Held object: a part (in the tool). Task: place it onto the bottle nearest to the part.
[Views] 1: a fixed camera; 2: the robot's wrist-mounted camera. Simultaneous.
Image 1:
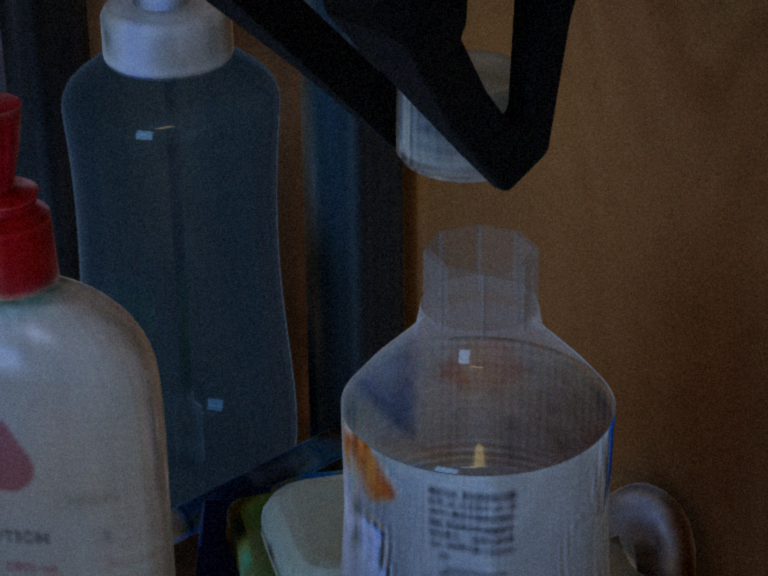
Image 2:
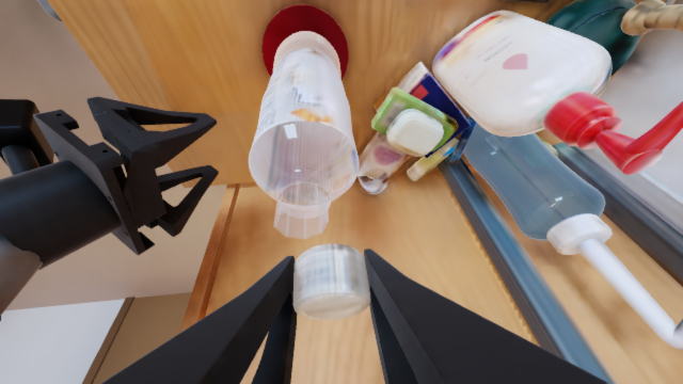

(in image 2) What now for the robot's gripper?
Shift the part 12.1 mm left and 6.0 mm to the near side. Then guide it straight on.
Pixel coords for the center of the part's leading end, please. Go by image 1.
[465, 157]
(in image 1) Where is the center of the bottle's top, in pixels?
[481, 248]
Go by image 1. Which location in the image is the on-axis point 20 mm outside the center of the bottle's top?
[482, 161]
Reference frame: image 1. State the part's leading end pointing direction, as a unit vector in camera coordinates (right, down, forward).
[0.01, 0.88, 0.47]
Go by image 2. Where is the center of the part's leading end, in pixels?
[329, 260]
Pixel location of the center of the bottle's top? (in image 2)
[301, 224]
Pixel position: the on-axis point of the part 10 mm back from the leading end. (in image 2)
[331, 283]
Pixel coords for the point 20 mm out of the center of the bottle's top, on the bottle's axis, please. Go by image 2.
[299, 265]
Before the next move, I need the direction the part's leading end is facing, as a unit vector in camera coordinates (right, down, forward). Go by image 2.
[-0.09, -0.71, 0.70]
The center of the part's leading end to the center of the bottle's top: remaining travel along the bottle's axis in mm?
15.0 mm
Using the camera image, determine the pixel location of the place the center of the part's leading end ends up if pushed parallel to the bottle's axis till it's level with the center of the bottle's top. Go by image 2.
[328, 231]
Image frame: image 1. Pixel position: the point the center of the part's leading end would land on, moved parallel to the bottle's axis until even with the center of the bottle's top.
[464, 221]
